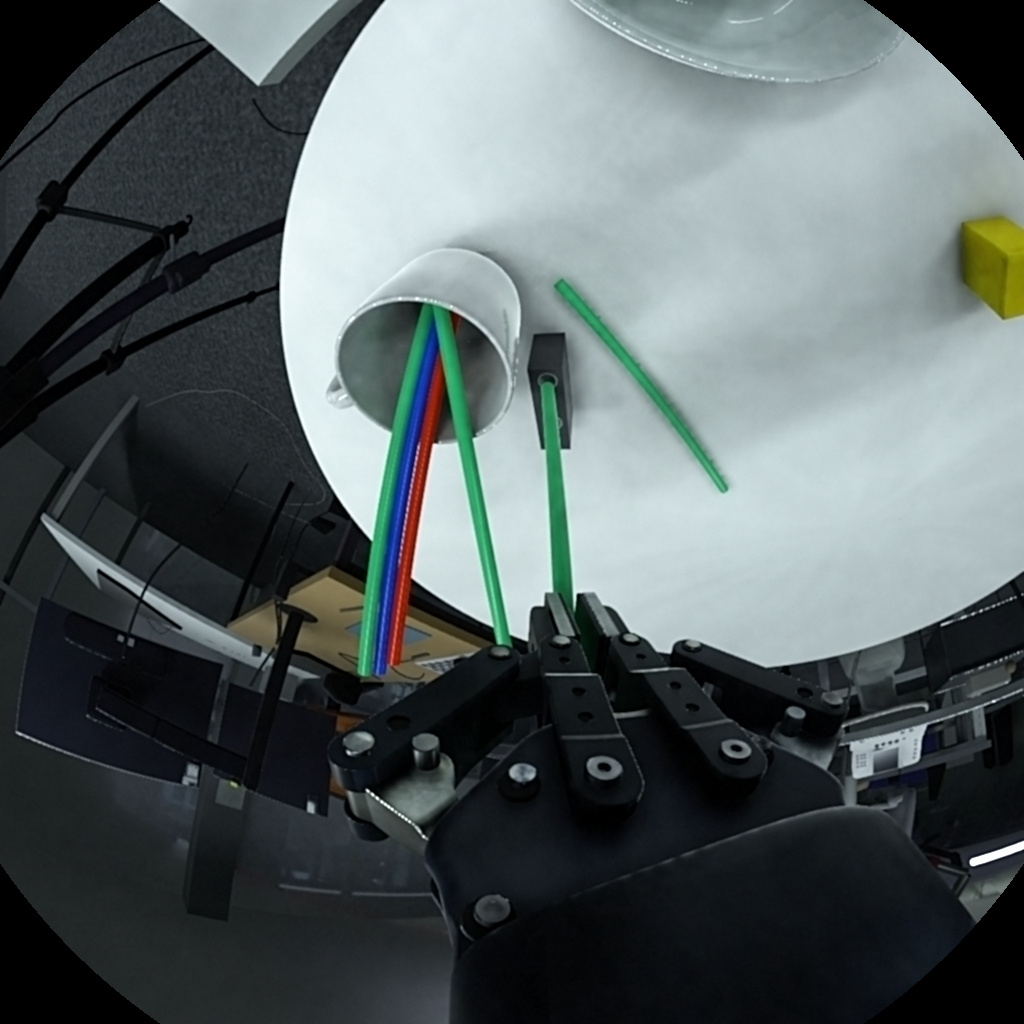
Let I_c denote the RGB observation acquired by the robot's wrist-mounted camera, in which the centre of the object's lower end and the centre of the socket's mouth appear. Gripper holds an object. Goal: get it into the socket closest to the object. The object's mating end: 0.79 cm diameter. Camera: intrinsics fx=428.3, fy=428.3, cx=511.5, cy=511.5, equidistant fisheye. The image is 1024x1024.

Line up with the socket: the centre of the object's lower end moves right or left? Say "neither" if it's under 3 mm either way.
neither

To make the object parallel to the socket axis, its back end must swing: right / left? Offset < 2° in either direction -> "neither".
left

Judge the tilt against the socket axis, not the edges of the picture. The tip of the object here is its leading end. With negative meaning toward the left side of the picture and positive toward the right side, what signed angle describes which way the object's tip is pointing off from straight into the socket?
-7°
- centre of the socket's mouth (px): (547, 381)
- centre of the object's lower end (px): (547, 387)
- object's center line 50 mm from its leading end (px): (552, 445)
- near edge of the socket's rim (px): (548, 374)
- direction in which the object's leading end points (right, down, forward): [0.01, -0.82, 0.58]
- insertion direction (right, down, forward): [0.14, -0.81, 0.57]
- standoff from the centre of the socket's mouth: 6 mm
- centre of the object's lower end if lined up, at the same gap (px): (546, 387)
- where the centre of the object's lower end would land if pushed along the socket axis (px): (548, 381)
